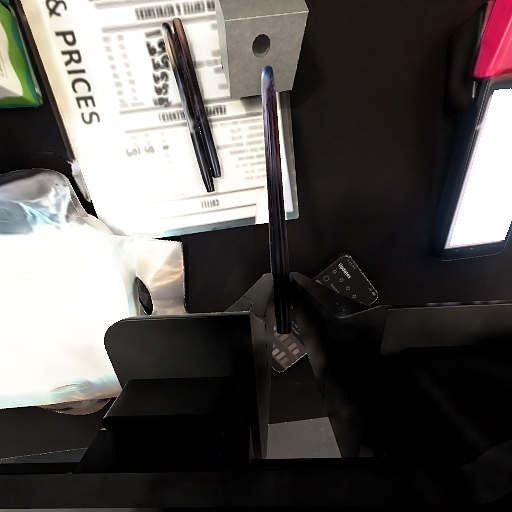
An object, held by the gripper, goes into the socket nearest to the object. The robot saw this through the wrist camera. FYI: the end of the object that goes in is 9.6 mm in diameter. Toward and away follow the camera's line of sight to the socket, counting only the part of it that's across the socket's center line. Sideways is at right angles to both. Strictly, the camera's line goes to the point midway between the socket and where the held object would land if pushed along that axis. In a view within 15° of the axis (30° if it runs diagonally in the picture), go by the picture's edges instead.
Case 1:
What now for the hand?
Tilt the object's rear end 11° right, pivoting on its leading end. Move the object 2.0 mm towards the camera. Then guide it straight in.
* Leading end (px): (267, 71)
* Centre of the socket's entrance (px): (261, 46)
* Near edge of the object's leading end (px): (265, 65)
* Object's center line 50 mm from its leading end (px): (271, 138)
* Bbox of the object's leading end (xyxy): [261, 64, 273, 77]
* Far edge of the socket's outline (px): (264, 56)
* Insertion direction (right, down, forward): [-0.23, -0.95, 0.20]
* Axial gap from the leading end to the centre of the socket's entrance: 18.7 mm
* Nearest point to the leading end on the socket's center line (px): (268, 67)
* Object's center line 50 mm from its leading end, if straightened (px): (287, 133)
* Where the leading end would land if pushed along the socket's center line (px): (260, 50)
